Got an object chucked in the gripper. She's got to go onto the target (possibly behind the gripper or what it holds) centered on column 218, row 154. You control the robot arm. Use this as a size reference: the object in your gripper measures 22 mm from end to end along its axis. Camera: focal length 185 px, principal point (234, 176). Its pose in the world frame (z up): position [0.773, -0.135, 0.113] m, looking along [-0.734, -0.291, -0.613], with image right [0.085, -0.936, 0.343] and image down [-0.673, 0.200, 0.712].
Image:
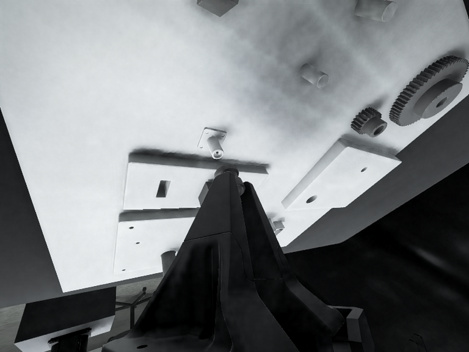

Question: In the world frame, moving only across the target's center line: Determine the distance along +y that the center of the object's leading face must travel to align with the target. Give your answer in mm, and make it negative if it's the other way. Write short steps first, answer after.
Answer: Move right ≈ 0.3 mm, along [0.33, -0.94, 0.00]
Move farther from the camera ≈ 1.7 mm, along [-0.94, -0.33, 0.00]
y: 0.3 × -0.94 + 1.7 × -0.33 = -0.8 mm
Answer: -0.8
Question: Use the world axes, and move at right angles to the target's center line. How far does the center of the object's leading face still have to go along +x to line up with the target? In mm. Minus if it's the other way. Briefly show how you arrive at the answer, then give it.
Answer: Move right ≈ 0.3 mm, along [0.33, -0.94, 0.00]
Move farther from the camera ≈ 1.7 mm, along [-0.94, -0.33, 0.00]
x: 0.3 × 0.33 + 1.7 × -0.94 = -1.5 mm
Answer: -1.5
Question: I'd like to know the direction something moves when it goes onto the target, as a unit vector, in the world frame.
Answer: [0.00, 0.00, -1.00]
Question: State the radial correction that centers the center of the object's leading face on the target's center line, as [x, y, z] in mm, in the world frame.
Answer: [-1.5, -0.9, 0.0]
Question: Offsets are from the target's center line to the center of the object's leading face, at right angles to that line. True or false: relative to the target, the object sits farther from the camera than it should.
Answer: False
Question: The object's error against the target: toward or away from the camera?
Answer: Toward
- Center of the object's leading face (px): (225, 172)
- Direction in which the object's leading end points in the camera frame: [-0.33, -0.72, 0.61]
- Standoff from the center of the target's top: 18.5 mm
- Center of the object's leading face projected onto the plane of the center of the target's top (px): (216, 153)
